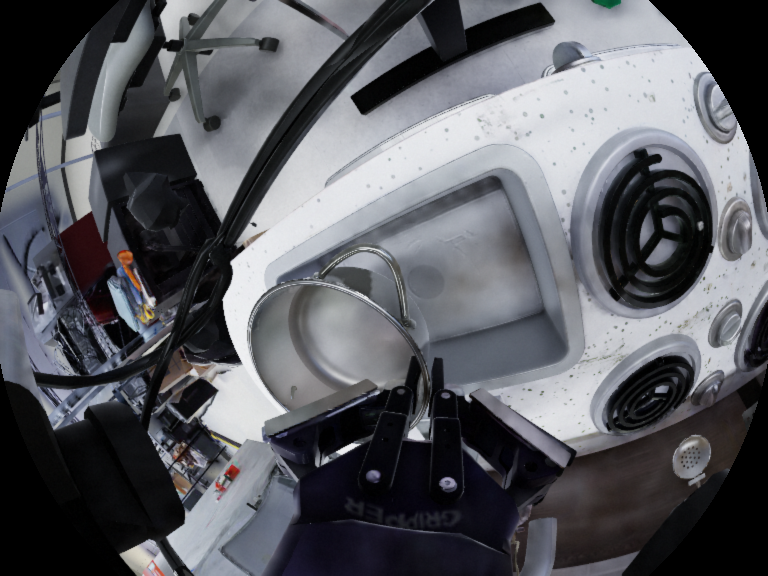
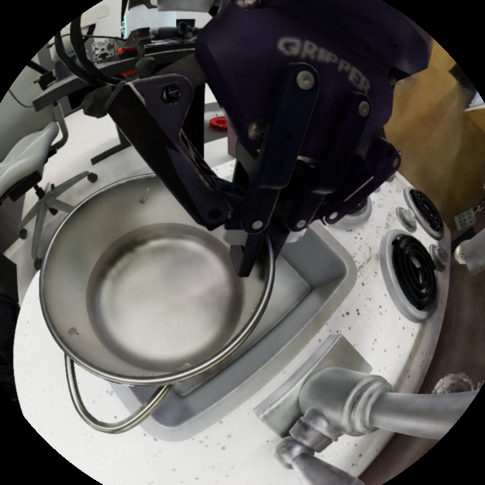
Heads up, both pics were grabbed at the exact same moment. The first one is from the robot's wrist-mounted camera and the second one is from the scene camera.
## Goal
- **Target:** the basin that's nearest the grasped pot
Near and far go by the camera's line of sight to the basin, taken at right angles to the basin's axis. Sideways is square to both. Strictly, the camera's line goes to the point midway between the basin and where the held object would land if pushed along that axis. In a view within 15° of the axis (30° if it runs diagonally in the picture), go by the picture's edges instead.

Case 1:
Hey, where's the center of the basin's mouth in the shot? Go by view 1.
(411, 321)
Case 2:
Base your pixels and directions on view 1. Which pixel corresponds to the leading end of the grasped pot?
(359, 333)
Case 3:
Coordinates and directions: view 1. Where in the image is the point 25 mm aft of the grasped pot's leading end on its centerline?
(347, 349)
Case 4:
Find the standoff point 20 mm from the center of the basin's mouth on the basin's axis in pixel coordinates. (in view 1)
(404, 336)
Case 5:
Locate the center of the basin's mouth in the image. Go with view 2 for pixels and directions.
(214, 277)
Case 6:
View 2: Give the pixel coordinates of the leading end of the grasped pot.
(164, 293)
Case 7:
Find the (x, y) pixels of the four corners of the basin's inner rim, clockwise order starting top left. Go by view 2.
(75, 274), (251, 174), (351, 268), (164, 433)
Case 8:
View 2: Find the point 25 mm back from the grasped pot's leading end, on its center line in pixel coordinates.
(156, 277)
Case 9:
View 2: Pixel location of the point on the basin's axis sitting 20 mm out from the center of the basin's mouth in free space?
(214, 267)
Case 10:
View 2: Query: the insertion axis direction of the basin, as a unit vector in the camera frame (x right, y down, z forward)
[-0.13, 0.51, 0.85]
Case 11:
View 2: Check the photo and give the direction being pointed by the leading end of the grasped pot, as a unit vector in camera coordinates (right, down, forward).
[-0.16, 0.64, 0.75]
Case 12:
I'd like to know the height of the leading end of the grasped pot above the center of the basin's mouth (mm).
11.9
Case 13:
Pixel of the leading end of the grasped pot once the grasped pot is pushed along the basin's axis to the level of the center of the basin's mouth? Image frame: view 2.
(167, 297)
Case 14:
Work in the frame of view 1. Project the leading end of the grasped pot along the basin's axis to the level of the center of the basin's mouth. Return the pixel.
(364, 325)
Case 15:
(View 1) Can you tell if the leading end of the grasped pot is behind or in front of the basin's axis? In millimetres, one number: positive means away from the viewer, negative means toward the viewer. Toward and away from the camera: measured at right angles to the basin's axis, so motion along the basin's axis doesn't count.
28.0
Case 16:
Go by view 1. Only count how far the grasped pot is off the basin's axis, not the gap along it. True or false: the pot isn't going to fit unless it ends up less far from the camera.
True
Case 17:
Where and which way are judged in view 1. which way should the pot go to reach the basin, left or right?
right
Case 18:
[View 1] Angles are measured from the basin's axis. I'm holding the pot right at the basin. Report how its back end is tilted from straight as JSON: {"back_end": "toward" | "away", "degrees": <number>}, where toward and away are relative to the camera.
{"back_end": "toward", "degrees": 9}
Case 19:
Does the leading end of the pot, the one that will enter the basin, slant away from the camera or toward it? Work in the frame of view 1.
away
